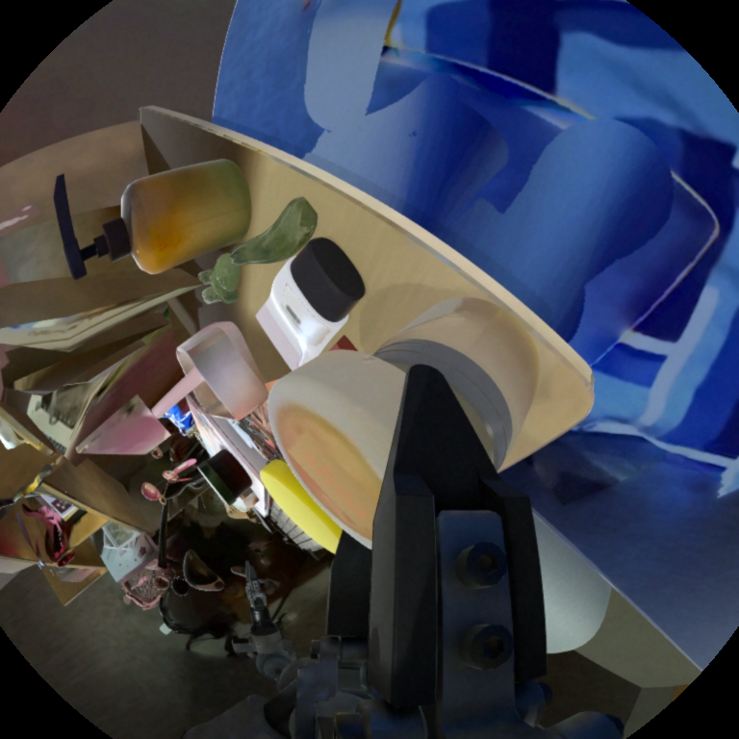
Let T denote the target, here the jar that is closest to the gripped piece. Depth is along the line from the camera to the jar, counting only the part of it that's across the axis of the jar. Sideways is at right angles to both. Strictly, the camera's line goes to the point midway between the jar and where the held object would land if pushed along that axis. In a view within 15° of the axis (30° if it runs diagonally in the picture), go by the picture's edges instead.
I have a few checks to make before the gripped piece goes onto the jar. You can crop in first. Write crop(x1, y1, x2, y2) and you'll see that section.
crop(230, 210, 570, 550)
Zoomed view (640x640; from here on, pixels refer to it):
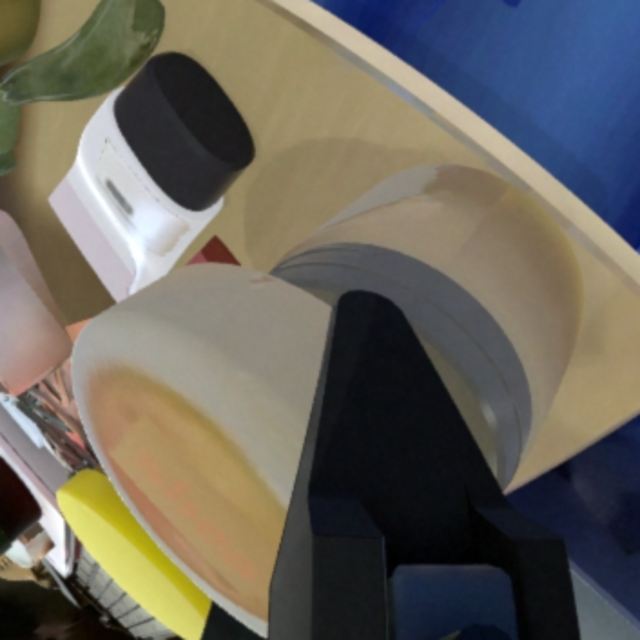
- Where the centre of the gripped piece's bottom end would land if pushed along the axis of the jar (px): [344, 394]
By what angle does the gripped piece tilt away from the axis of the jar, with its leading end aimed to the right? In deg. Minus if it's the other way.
3
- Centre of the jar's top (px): [348, 426]
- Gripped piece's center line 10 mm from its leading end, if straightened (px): [244, 502]
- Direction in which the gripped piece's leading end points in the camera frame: [0.65, -0.46, 0.61]
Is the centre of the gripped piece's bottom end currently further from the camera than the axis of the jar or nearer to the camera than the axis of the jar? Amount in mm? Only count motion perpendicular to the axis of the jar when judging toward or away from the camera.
Nearer, 7 mm
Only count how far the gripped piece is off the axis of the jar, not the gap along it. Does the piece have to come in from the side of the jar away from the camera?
No
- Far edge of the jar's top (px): [294, 483]
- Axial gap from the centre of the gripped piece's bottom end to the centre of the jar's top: 18 mm
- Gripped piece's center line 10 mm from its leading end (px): [242, 499]
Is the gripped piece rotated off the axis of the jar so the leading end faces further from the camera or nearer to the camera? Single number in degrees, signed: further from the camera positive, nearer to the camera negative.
1
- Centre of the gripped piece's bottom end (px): [284, 460]
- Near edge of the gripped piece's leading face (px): [379, 341]
